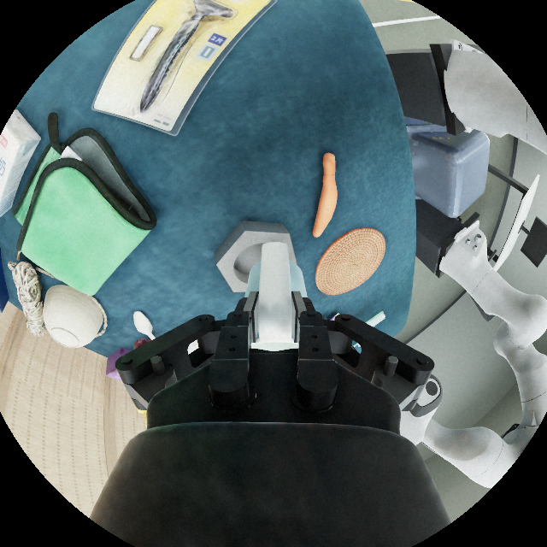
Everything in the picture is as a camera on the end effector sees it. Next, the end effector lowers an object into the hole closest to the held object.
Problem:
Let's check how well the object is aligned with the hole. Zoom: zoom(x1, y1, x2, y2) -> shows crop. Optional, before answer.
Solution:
zoom(220, 210, 410, 400)
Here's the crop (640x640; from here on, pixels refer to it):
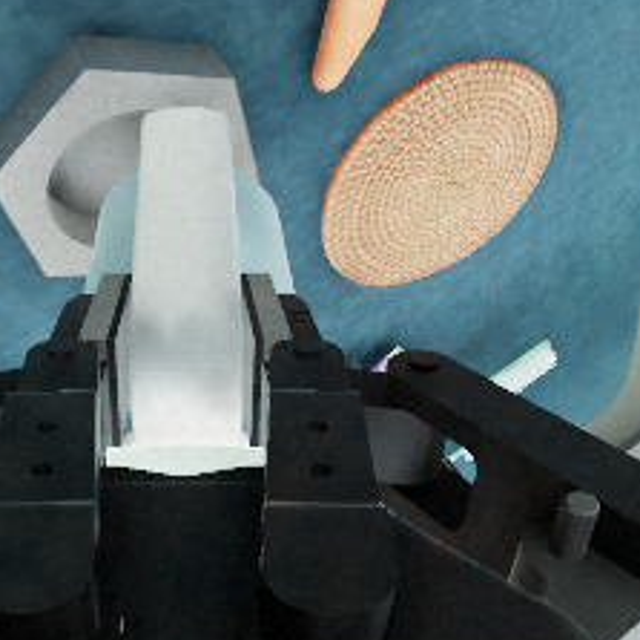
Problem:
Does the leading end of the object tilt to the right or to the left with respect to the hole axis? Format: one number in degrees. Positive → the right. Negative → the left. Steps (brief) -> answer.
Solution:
Leading end at (188, 221)
50 mm back along its center line: (188, 338)
If it were straight, that would be at (238, 325)
The difference has a component of 50.9 px to the left
At about 3.16 px/mm, that's 50.9 / 3.16 = 16.1 mm
Its back end leans asin(16.1 / 50) = 19° that way, so its leading end points to the right
Answer: 19
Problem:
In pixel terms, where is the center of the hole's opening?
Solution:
(134, 185)
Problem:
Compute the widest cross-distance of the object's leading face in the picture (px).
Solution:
175 px
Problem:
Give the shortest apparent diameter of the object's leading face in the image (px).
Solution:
119 px
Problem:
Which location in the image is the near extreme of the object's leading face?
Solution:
(163, 158)
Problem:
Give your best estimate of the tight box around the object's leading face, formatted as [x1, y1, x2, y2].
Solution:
[101, 156, 276, 275]
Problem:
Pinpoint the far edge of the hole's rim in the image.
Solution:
(160, 240)
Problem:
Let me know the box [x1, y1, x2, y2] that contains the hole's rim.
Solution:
[47, 110, 217, 250]
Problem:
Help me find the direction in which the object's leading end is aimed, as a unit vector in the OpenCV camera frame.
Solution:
[0.01, -0.73, 0.68]
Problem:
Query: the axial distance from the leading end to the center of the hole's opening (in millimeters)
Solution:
25.2 mm
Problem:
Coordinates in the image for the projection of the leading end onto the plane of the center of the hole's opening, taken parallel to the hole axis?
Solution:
(168, 178)
